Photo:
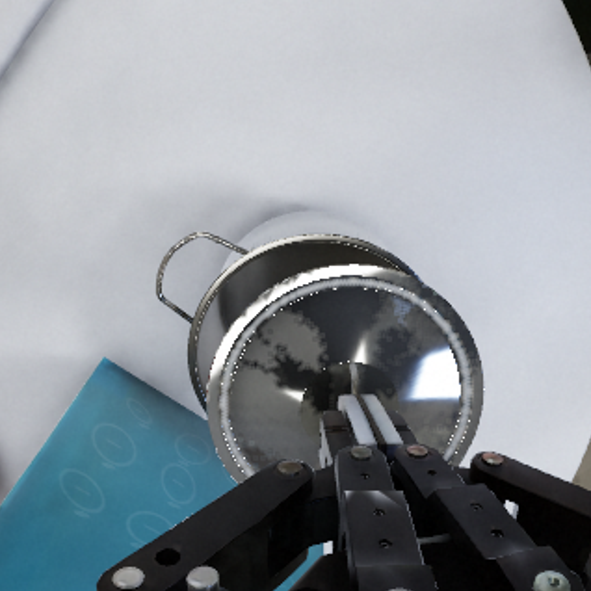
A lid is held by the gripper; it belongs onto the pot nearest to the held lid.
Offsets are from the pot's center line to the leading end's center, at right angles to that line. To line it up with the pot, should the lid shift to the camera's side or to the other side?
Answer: the camera's side
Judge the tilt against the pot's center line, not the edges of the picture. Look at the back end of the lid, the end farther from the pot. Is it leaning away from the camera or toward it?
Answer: Toward it
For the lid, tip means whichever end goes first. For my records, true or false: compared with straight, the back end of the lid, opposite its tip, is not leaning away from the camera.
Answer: True
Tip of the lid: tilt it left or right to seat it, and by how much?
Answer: Right by 3°
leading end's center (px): [348, 404]
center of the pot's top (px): [318, 364]
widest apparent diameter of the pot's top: 260 px
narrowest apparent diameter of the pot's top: 234 px
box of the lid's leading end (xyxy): [224, 281, 464, 509]
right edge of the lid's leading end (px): [465, 383]
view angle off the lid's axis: 23 degrees
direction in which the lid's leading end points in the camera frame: [0.06, -0.33, 0.94]
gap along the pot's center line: 0.0131 m
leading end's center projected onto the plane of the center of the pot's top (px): [344, 386]
